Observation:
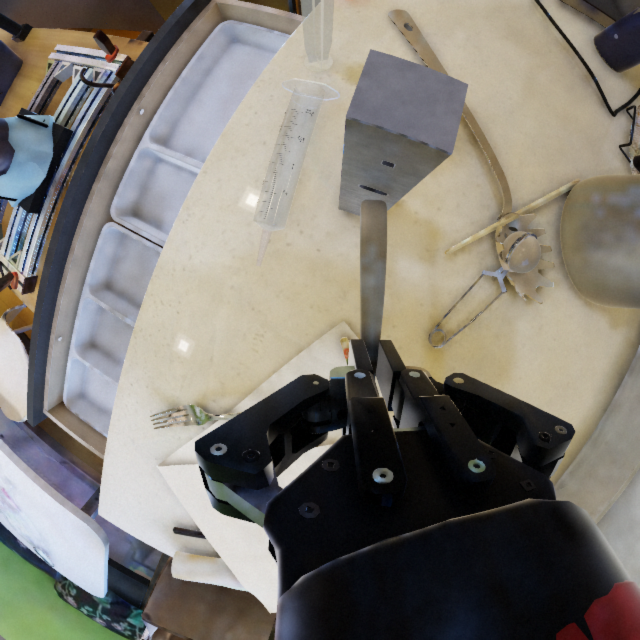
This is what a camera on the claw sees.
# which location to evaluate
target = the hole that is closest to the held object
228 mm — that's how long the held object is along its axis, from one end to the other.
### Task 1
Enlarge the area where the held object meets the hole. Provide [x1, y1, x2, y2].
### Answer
[300, 160, 440, 300]
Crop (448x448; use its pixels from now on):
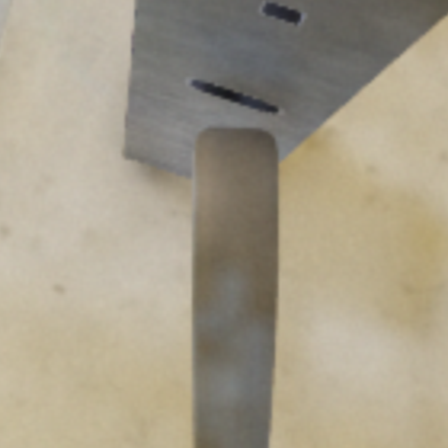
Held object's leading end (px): x=236, y=128
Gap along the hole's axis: 7.4 mm

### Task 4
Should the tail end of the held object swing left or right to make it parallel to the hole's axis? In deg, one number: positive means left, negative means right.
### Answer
16

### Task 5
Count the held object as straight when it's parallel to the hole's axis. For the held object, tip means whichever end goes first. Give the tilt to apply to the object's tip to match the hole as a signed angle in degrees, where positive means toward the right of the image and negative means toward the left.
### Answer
+16°
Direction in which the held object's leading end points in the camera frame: [0.03, -1.00, -0.09]

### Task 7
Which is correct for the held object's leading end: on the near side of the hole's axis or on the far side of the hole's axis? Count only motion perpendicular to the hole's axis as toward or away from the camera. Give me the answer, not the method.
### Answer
Near side
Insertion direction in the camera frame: [0.30, -0.93, -0.20]
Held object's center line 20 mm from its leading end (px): x=235, y=240
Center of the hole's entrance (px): x=234, y=96
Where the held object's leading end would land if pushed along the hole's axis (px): x=248, y=89

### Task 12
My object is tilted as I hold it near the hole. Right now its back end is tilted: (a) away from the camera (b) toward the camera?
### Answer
b

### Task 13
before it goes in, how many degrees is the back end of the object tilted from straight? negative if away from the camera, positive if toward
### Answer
+5°
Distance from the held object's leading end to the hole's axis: 8.4 mm
